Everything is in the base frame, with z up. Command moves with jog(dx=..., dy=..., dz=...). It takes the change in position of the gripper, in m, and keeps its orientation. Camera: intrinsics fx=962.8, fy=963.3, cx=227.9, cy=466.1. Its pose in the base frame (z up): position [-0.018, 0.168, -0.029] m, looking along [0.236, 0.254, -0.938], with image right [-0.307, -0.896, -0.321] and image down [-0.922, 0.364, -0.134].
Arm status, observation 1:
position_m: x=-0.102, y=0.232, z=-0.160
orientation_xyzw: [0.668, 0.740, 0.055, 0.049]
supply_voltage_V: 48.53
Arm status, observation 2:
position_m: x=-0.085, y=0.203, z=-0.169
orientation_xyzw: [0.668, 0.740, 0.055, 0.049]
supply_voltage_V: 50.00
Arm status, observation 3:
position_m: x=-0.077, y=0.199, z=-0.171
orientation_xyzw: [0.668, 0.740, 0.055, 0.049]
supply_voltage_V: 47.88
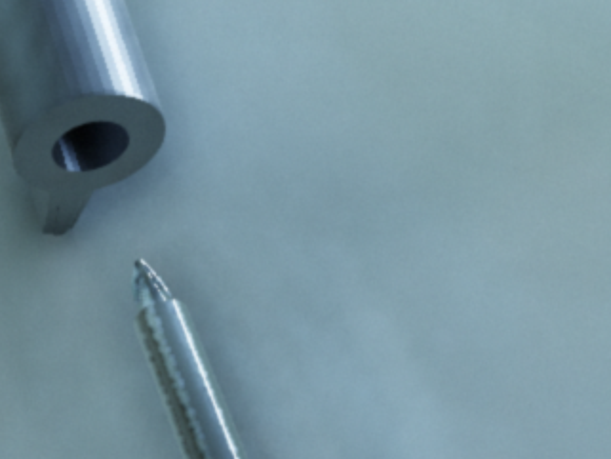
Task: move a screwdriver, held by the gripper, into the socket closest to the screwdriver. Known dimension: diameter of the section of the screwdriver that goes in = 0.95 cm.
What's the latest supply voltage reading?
47.88 V
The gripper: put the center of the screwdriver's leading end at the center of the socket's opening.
jog(dx=0.024, dy=0.002, dz=0.000)
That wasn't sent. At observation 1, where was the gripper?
x=-0.102, y=0.232, z=-0.160
